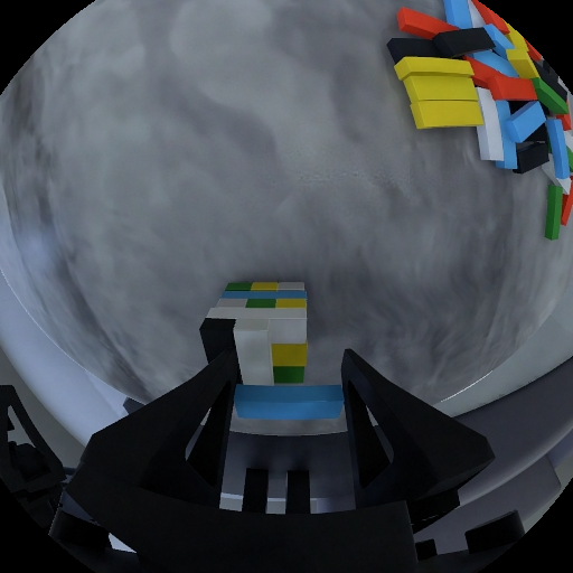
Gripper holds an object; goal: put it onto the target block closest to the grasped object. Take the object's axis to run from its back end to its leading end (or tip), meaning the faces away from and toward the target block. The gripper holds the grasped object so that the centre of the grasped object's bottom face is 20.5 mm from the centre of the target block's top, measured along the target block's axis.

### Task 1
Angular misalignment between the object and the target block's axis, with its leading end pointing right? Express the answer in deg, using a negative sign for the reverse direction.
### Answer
-1
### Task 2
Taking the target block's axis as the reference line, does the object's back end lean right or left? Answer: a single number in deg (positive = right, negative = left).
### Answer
+1
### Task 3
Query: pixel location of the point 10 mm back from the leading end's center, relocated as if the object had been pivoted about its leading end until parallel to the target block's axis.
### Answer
(288,411)
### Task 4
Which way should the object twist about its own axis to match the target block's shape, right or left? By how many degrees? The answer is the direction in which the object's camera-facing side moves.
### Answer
Left, 2 deg
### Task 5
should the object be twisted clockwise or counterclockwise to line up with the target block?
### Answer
counterclockwise
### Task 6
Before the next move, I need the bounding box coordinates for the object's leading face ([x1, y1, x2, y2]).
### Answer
[236, 383, 341, 402]
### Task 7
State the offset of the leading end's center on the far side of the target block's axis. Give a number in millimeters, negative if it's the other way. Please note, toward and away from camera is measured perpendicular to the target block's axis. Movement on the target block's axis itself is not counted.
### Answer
+8.1
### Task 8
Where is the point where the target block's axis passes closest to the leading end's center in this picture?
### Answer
(289,385)
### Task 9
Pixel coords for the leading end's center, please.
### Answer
(288,395)
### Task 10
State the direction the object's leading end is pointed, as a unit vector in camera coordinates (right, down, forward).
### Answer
[0.00, -0.45, 0.89]
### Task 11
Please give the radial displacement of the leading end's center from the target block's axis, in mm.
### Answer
8.1 mm
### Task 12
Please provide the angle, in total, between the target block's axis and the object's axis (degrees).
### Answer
1 deg
